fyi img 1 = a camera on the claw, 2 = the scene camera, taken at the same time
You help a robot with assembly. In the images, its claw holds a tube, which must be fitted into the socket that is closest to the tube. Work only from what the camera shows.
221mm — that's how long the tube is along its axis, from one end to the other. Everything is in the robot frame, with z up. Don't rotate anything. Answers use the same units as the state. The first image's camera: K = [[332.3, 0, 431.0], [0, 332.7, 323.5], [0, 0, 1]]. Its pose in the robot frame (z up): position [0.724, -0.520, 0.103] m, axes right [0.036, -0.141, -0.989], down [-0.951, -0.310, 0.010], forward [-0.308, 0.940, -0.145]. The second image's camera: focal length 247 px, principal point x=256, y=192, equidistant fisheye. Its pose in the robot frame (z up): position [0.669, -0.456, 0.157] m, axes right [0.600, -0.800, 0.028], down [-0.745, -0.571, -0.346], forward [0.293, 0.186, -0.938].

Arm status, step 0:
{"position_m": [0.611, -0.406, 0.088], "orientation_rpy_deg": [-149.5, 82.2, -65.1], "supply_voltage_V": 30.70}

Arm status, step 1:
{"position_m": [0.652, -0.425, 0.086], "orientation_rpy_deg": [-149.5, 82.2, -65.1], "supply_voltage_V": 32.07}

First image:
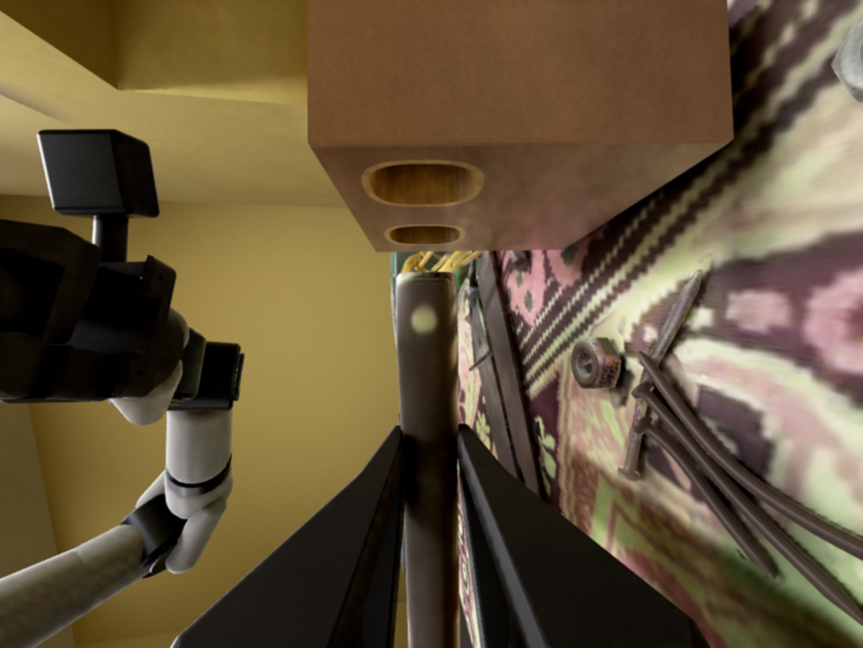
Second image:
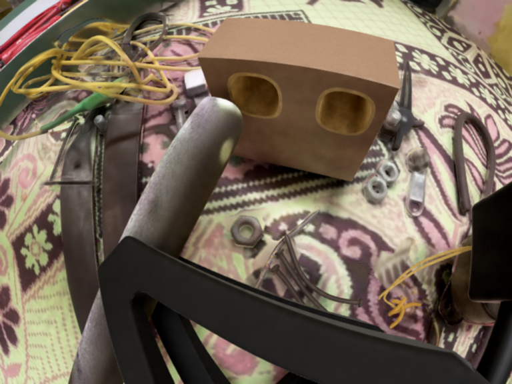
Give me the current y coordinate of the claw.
-0.425 m
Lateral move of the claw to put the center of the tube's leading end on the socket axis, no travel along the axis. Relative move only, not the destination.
[0.003, -0.007, 0.001]
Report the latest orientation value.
[-149.5, 82.2, -65.1]
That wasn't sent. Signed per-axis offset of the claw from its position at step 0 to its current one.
[0.041, -0.019, -0.002]
